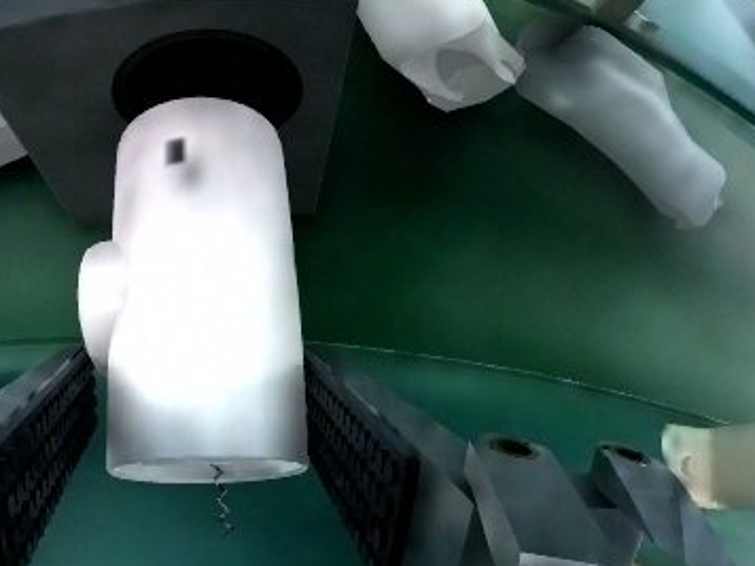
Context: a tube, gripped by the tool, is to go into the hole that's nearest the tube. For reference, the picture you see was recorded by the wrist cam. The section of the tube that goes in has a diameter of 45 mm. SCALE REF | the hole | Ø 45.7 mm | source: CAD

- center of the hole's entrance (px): [207, 94]
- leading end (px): [199, 147]
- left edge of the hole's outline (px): [125, 98]
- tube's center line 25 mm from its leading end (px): [201, 216]
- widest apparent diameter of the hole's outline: 165 px
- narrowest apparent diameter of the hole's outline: 101 px
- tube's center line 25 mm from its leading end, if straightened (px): [200, 220]
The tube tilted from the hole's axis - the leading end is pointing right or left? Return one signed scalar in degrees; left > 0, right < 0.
1
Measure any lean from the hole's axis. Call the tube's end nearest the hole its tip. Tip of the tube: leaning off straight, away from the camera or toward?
Away
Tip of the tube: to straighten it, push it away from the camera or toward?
Toward
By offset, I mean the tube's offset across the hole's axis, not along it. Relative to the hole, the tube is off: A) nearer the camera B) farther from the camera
B
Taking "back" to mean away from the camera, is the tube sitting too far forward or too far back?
too far back
